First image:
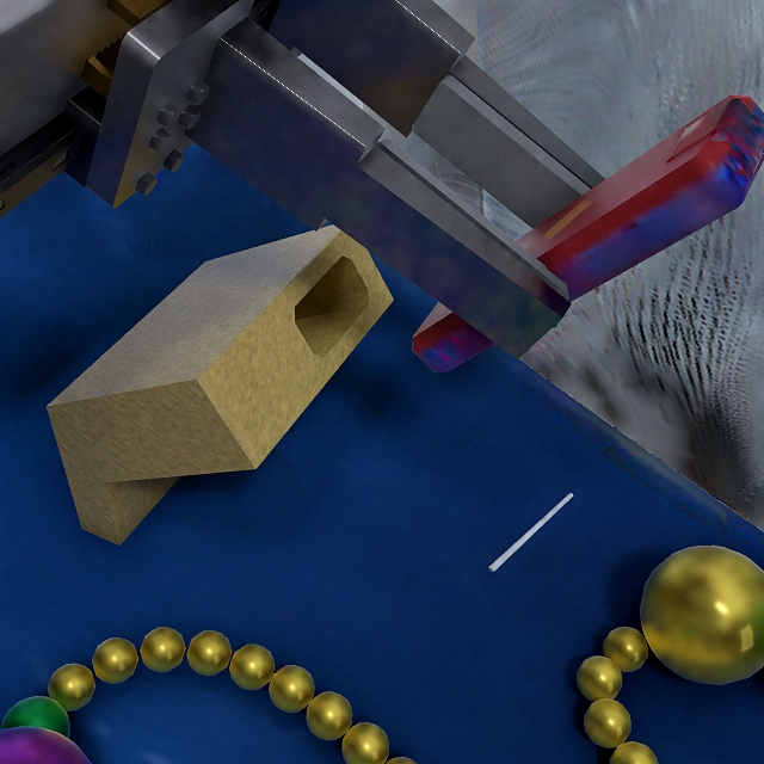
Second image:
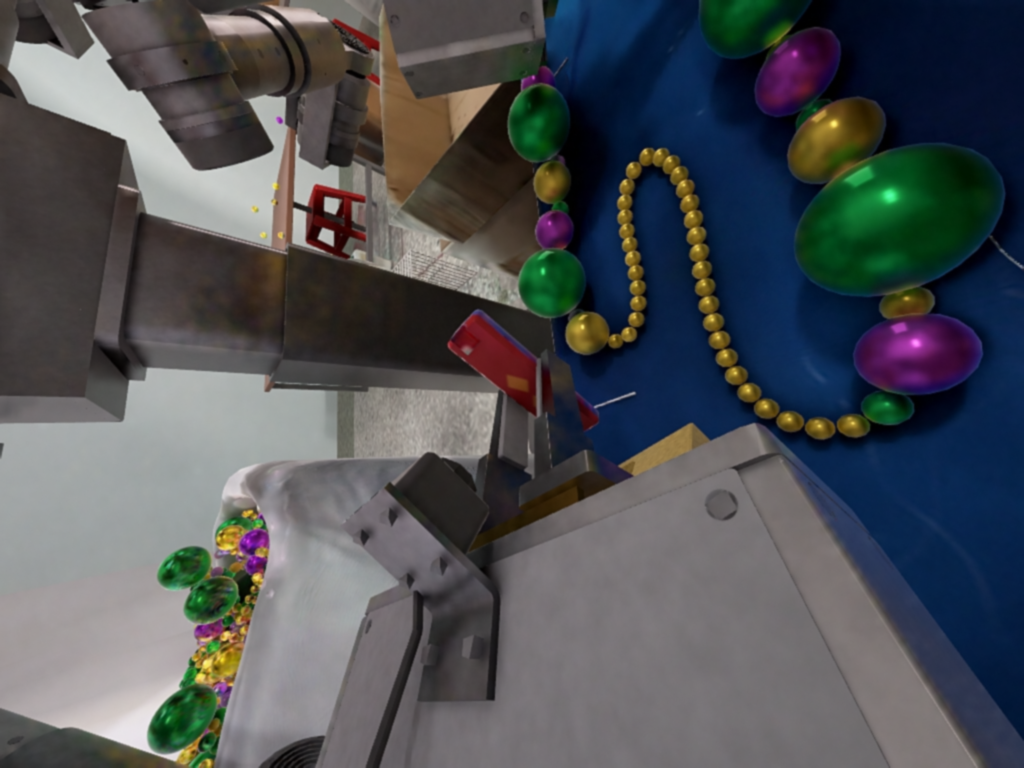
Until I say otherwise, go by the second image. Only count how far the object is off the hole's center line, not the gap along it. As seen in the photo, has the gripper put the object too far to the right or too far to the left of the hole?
It has put it too far to the right.
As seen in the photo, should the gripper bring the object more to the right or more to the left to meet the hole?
It should bring it more to the left.
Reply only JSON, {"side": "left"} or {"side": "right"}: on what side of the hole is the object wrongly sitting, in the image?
{"side": "right"}
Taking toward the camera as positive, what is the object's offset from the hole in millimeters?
-8 mm
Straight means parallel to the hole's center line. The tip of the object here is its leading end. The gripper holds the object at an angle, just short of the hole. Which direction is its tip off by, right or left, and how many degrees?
Right, 6 degrees
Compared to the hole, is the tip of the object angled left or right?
Right.
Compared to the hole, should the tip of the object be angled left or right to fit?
Left.
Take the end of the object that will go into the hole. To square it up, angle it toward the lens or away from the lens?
Toward the lens
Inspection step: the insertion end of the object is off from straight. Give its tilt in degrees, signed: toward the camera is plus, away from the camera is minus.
-20°
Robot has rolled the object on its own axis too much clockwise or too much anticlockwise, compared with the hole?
anticlockwise
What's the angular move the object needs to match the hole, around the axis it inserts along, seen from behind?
3 degrees clockwise
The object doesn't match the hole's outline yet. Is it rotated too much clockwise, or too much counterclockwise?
It's rotated too much counterclockwise.
